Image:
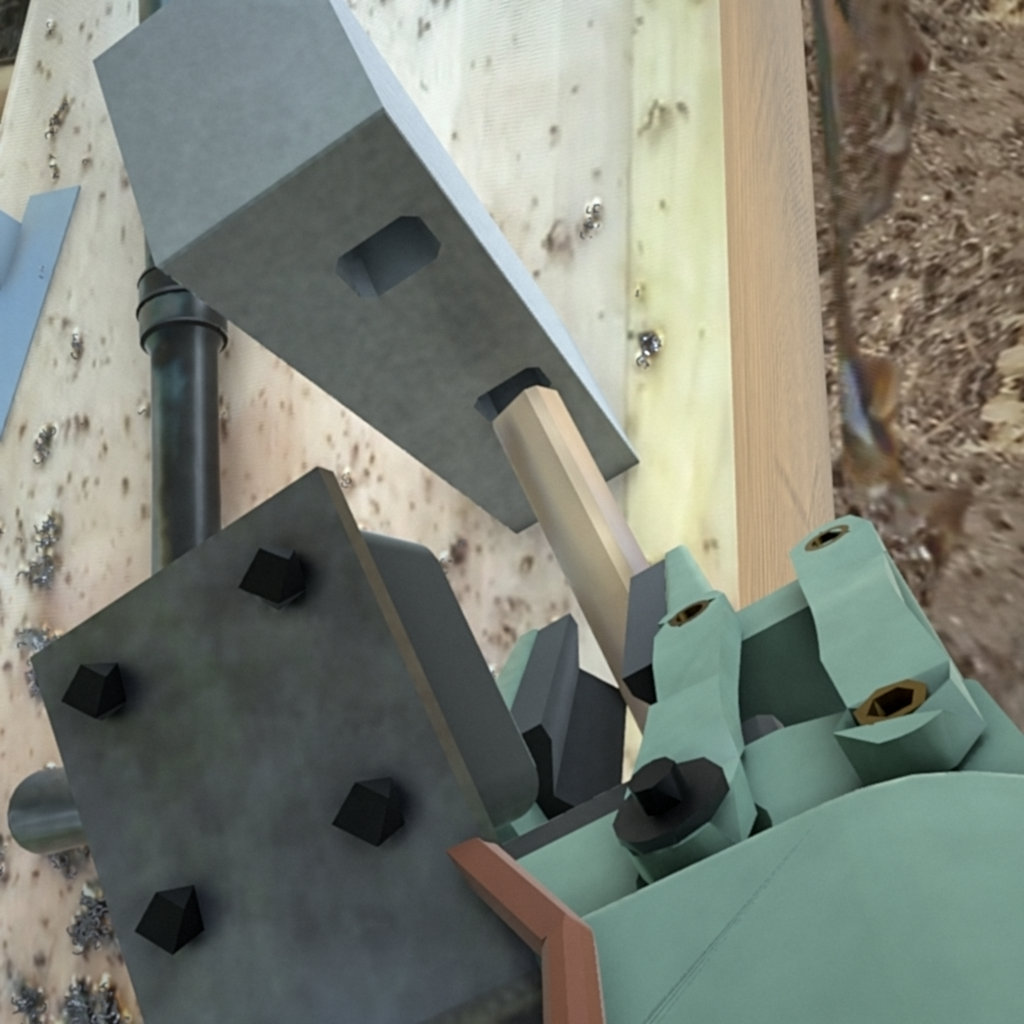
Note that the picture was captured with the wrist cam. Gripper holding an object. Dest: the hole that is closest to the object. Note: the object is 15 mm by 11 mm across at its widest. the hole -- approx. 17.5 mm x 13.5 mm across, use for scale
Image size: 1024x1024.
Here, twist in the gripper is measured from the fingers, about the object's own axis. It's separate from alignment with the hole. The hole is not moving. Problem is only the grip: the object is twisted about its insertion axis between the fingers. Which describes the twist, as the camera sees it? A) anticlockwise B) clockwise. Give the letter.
A

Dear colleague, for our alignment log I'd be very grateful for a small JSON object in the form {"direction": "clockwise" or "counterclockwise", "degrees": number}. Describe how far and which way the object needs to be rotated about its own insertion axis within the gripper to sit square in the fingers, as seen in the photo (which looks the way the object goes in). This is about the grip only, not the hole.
{"direction": "clockwise", "degrees": 20}

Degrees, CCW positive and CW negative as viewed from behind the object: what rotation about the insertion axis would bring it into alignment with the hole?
-23°

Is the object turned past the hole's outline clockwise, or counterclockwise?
counterclockwise

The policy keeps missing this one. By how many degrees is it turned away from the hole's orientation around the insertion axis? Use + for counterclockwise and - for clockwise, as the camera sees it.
23°

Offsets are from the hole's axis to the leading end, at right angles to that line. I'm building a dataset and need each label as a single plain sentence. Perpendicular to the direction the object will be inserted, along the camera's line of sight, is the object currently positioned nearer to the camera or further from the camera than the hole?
It is positioned nearer to the camera.
